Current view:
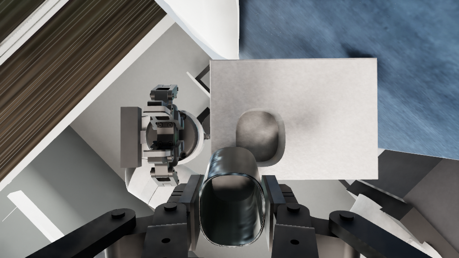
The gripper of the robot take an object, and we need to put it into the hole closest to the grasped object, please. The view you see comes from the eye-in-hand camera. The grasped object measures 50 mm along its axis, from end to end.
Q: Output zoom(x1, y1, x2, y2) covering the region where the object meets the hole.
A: zoom(160, 38, 380, 258)
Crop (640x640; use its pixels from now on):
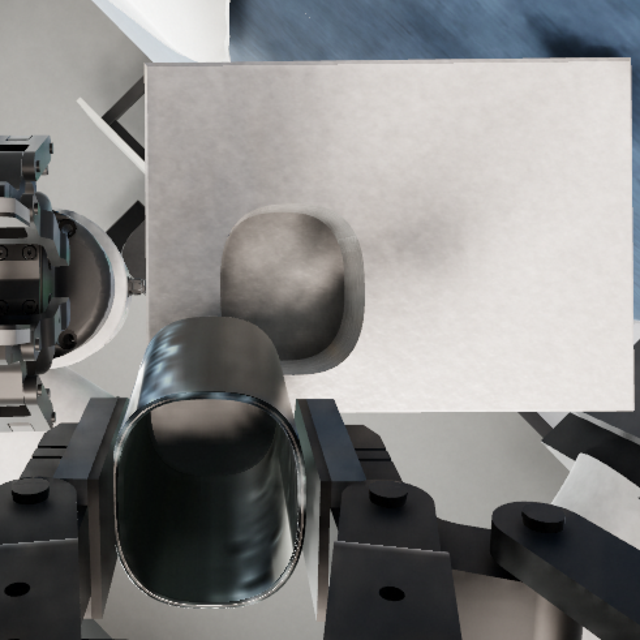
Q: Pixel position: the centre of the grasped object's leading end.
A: [211, 397]
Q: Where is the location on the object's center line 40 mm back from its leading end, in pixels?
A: [209, 477]
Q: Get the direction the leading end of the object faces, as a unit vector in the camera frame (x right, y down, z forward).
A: [0.02, -0.19, 0.98]
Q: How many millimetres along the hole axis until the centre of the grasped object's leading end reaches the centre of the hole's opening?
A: Can't tell exactly from nearly end-on: about 2 to 22 mm. A side view would settle it.
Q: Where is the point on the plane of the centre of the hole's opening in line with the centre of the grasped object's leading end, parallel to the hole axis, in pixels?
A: [211, 393]
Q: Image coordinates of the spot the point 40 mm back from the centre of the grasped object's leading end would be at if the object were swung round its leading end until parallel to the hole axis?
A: [210, 433]
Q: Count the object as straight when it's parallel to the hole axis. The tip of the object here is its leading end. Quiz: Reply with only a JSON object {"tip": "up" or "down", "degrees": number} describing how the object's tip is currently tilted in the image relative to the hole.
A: {"tip": "up", "degrees": 11}
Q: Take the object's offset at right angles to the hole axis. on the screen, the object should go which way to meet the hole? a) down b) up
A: b
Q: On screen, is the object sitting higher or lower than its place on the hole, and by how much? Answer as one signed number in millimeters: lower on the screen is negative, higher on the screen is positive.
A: -23.5 mm
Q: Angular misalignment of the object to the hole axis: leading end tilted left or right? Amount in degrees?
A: 0°
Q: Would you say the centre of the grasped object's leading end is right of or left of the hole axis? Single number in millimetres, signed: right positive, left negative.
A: -18.3
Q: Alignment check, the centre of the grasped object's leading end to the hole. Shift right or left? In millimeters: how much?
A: Right, 18.3 mm
